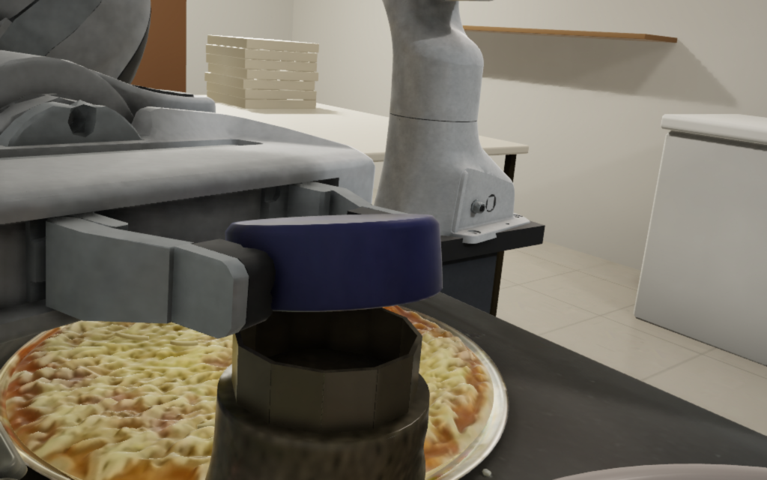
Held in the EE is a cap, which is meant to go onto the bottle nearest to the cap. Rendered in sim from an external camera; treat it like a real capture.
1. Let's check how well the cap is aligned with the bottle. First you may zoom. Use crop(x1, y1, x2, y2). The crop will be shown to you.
crop(180, 120, 540, 480)
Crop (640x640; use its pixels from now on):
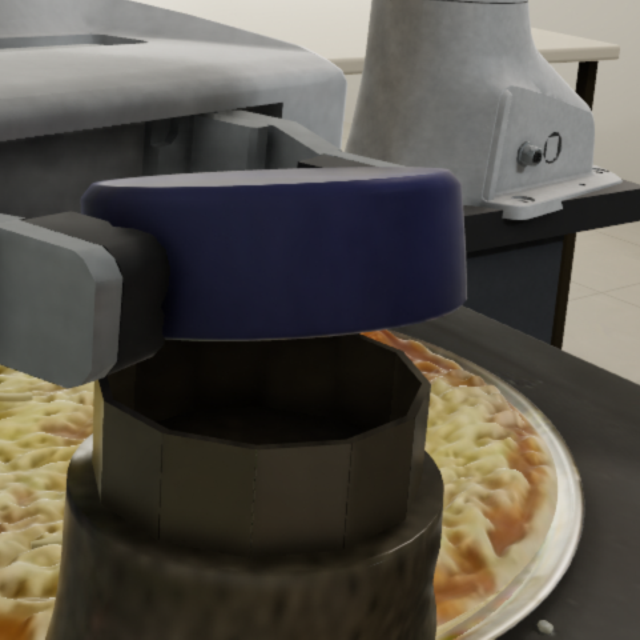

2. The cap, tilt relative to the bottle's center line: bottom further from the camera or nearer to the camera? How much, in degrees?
Nearer, 11.5 degrees

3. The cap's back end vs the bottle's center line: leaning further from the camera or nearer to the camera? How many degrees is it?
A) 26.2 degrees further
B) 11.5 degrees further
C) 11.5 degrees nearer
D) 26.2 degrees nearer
B

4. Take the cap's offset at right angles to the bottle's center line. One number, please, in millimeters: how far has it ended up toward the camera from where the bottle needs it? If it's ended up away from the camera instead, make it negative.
-1.8 mm

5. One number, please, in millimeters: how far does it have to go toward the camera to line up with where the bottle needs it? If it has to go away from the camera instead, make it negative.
+1.8 mm

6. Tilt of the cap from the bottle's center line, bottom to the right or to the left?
Right
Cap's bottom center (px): x=277, y=308
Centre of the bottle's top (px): x=264, y=374
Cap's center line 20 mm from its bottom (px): x=272, y=176
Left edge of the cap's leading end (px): x=86, y=316
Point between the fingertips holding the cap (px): x=293, y=265
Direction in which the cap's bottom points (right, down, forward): [0.03, 1.00, 0.07]
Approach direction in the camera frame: [-0.08, 0.96, 0.27]
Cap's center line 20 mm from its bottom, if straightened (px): x=285, y=180
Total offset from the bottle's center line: 2.3 mm
